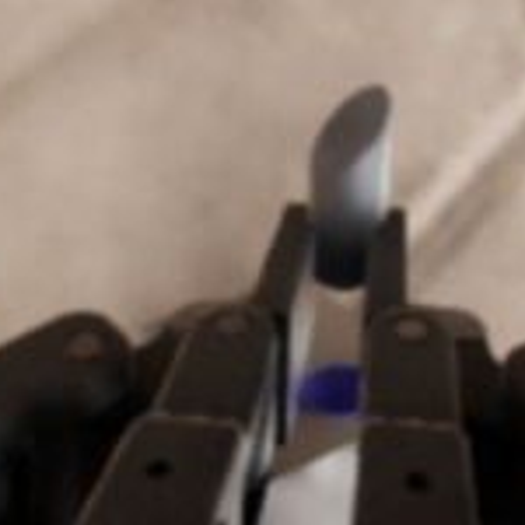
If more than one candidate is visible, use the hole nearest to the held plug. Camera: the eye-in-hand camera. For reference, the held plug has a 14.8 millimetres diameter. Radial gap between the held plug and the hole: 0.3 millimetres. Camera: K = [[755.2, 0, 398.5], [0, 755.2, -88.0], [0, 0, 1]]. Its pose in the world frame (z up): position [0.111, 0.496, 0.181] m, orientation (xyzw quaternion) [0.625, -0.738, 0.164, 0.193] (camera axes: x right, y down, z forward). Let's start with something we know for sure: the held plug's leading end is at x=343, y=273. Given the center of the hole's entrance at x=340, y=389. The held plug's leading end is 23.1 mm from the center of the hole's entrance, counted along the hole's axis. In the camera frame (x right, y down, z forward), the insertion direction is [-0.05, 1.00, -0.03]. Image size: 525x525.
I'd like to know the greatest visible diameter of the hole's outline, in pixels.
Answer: 80 px

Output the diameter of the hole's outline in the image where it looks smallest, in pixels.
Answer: 48 px

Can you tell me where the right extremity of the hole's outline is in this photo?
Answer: x=380, y=390

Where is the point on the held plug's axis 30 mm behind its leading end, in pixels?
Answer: x=350, y=127

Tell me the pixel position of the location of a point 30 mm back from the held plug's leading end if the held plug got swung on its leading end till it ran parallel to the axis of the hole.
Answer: x=350, y=117

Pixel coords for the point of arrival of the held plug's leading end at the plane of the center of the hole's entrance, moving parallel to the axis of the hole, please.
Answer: x=337, y=394

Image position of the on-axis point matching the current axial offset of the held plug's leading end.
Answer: x=346, y=269

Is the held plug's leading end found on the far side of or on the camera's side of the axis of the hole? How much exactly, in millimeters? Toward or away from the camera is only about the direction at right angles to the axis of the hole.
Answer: Camera's side, 1.6 mm

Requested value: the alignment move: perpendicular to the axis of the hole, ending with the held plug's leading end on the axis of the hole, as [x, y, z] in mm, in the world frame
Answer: [-0.2, -1.1, -1.2]

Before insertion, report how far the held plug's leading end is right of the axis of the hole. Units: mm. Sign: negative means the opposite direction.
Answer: -0.5

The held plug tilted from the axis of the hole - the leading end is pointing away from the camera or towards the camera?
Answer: Away
